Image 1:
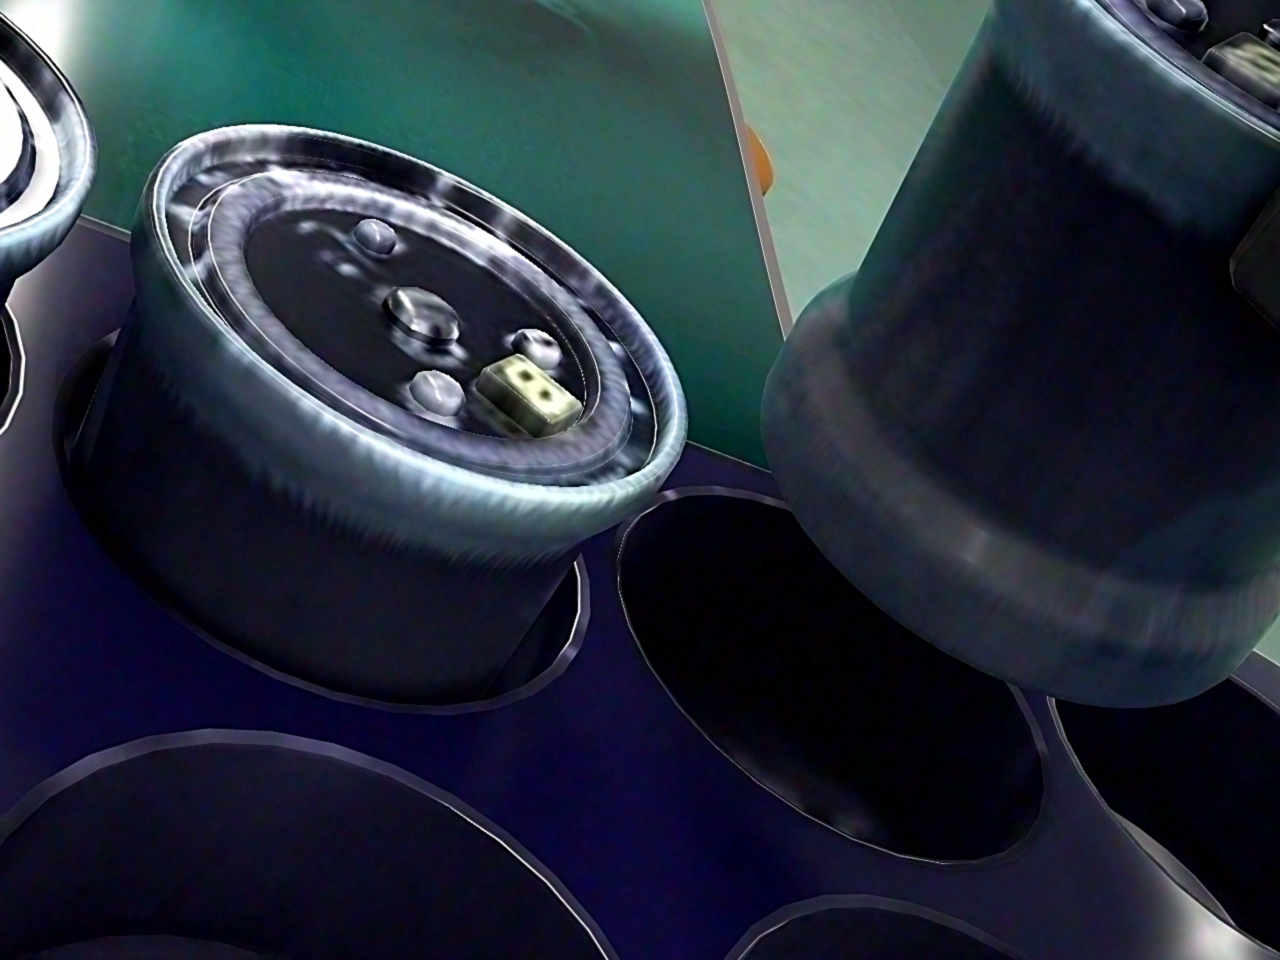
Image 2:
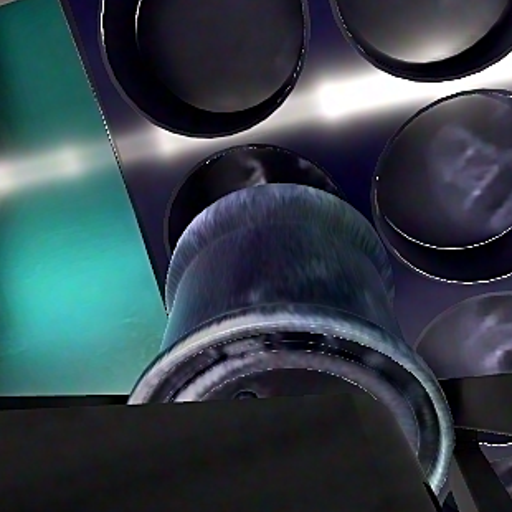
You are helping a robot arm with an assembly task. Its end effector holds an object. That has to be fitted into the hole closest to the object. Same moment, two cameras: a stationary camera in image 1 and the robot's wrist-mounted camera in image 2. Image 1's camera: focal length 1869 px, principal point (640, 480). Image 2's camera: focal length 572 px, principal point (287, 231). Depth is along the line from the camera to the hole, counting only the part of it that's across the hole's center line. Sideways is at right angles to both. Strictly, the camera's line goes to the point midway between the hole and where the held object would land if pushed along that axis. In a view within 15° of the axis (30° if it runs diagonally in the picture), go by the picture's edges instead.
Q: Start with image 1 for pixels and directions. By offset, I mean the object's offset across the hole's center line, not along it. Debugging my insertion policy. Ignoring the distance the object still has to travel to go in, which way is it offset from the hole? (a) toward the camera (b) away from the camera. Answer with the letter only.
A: a

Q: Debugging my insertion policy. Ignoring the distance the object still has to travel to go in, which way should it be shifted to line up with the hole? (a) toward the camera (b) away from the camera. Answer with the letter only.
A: b

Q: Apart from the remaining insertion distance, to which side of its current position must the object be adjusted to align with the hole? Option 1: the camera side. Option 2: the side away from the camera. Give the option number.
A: 2

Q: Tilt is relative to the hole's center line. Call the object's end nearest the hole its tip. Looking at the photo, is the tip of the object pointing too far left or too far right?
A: It's pointing too far right.

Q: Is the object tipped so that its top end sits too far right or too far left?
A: left

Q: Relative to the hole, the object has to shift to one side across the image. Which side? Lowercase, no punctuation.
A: left

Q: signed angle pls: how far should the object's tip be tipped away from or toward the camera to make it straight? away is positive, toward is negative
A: -9.8°

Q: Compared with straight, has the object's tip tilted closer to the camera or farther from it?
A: Farther from the camera.

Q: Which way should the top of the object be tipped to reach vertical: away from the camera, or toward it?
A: away
